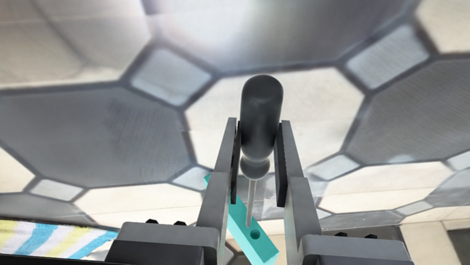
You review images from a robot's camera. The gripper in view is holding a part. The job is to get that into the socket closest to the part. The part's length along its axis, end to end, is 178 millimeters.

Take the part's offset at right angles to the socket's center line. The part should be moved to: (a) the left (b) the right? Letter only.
b
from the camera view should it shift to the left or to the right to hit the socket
to the right
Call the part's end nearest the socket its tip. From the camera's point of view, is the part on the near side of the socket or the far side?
The far side.
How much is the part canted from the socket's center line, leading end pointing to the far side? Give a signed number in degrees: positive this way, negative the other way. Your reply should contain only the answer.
0
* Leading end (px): [248, 227]
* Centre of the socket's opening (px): [255, 234]
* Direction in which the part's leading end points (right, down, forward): [0.00, 0.57, 0.82]
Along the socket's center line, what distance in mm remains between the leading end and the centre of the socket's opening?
Hard to tell at this size: about 0 to 24 mm. A closer look would settle it.
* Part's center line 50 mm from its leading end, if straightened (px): [249, 205]
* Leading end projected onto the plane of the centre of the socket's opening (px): [247, 231]
